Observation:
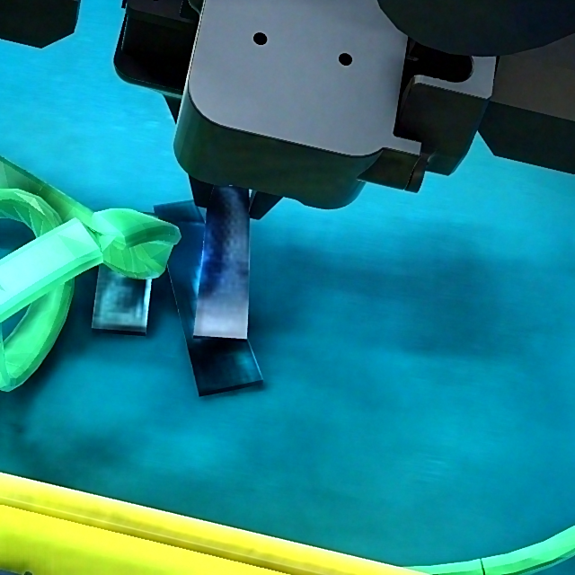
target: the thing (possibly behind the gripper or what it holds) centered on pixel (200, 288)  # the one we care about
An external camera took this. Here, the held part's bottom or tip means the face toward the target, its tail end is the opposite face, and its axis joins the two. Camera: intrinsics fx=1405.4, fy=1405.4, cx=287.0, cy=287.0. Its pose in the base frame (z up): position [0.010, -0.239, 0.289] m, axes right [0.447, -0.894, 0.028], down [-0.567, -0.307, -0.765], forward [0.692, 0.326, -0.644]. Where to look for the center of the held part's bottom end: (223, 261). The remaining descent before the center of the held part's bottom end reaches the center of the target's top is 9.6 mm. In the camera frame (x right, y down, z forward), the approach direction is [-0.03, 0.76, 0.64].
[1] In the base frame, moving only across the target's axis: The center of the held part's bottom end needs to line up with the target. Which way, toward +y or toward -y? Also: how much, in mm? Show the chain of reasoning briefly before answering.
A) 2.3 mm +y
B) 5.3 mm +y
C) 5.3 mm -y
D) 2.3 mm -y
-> Move to the right ≈ -7.1 mm, along [0.49, -0.87, 0.00]
Move away from the viewer ≈ -1.7 mm, along [0.87, 0.49, 0.00]
y: -7.1 × -0.87 + -1.7 × 0.49 = 5.3 mm
Final answer: B
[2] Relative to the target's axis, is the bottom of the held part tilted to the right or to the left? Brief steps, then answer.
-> Bottom at (223, 261)
10 mm back along its center line: (226, 241)
If it were straight, that would be at (223, 236)
The difference has a component of 2.8 px to the right
At about 3.27 px/mm, that's 2.8 / 3.27 = 0.9 mm
Its tail end leans asin(0.9 / 10) = 5° that way, so its bottom points to the left
Final answer: left
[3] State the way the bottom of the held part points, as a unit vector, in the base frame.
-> [0.15, 0.18, -0.97]
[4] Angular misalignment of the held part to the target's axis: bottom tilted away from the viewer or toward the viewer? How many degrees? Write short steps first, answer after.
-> Bottom at (223, 261)
10 mm back along its center line: (226, 241)
If it were straight, that would be at (223, 236)
The difference has a component of 4.4 px toward the viewer
At about 2.02 px/mm, that's 4.4 / 2.02 = 2.2 mm
Its tail end leans asin(2.2 / 10) = 13° that way, so its bottom points away from the viewer
Final answer: 13° away
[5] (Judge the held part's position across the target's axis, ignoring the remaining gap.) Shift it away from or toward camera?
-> Toward
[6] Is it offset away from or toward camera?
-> Away
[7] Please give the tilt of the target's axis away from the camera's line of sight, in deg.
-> 50
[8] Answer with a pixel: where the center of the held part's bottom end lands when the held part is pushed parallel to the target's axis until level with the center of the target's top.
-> (223, 285)
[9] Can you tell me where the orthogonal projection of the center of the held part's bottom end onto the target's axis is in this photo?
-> (200, 265)
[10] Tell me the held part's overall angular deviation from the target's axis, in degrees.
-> 14
